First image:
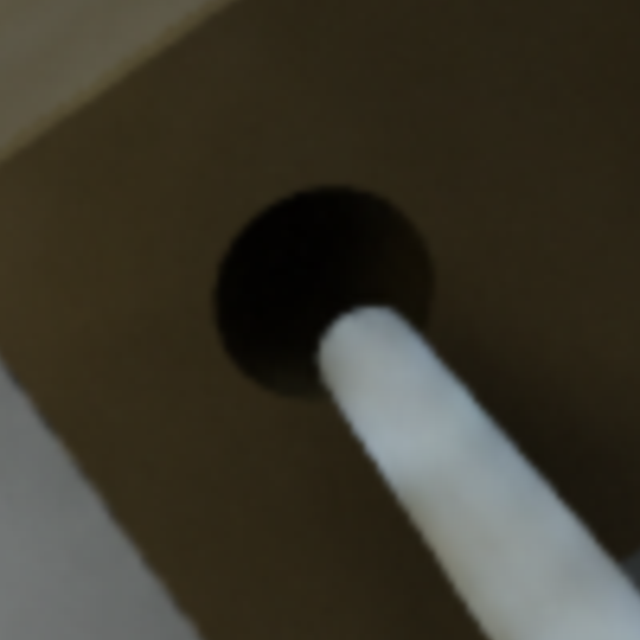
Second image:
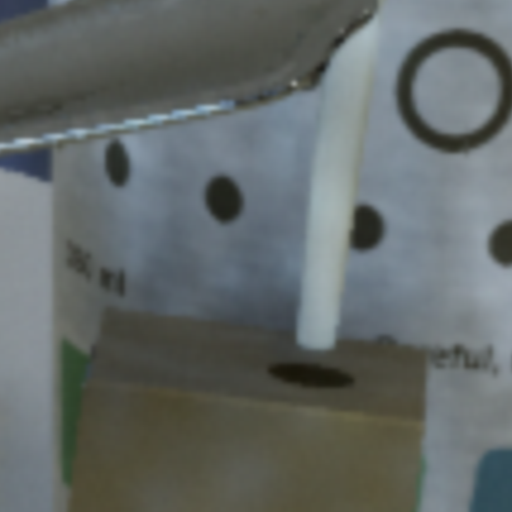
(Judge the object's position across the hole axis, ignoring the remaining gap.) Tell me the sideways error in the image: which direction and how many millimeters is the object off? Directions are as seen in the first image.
Right, 0.8 mm
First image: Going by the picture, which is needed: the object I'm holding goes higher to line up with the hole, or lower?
higher
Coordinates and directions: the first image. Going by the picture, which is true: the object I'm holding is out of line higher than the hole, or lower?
lower
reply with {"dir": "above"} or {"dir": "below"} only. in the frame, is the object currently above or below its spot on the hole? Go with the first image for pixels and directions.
{"dir": "below"}
